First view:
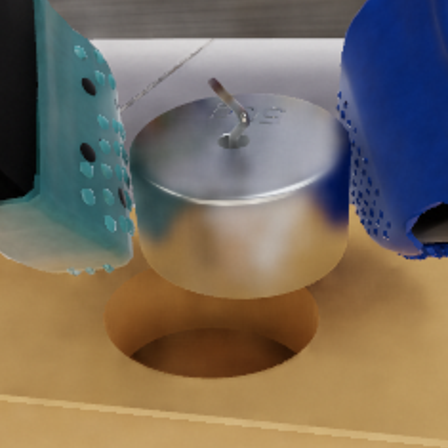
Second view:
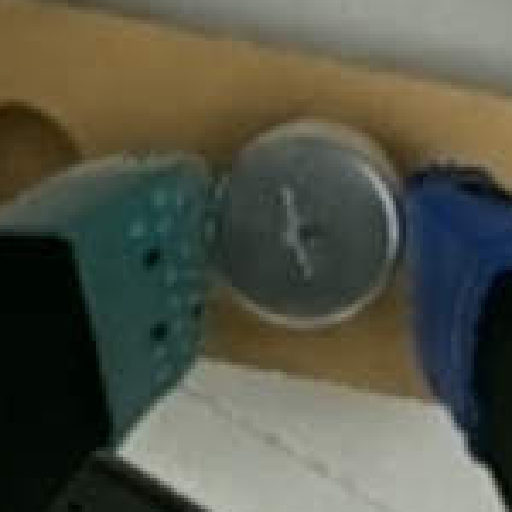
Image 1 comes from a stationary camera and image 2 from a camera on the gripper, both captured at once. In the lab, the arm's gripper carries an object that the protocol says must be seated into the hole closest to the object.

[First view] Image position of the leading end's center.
(239, 238)
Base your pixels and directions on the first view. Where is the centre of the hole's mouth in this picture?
(206, 311)
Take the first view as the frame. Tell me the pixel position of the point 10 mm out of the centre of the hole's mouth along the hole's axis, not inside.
(199, 245)
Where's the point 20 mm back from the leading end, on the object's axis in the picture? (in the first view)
(231, 102)
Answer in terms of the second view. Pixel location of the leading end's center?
(315, 207)
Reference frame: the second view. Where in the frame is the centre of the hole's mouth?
(285, 245)
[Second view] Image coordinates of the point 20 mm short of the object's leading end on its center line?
(298, 244)
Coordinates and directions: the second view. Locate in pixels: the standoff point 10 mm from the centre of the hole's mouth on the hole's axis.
(275, 255)
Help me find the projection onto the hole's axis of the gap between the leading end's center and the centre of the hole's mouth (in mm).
6.7 mm
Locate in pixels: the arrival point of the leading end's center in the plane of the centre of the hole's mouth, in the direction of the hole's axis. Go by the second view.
(320, 202)
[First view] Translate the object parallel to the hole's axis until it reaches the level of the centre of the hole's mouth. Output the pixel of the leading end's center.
(242, 281)
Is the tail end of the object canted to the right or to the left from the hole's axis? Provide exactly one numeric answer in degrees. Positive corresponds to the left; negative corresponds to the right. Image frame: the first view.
0
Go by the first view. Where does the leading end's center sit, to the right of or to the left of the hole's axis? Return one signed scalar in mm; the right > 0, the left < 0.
4.7
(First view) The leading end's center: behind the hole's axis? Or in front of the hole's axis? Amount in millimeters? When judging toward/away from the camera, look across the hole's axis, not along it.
Behind, 6.6 mm
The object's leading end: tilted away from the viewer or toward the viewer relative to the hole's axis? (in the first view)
Away
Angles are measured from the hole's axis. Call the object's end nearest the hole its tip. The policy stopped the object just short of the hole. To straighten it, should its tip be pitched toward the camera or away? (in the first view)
Its tip should be pitched toward the camera.
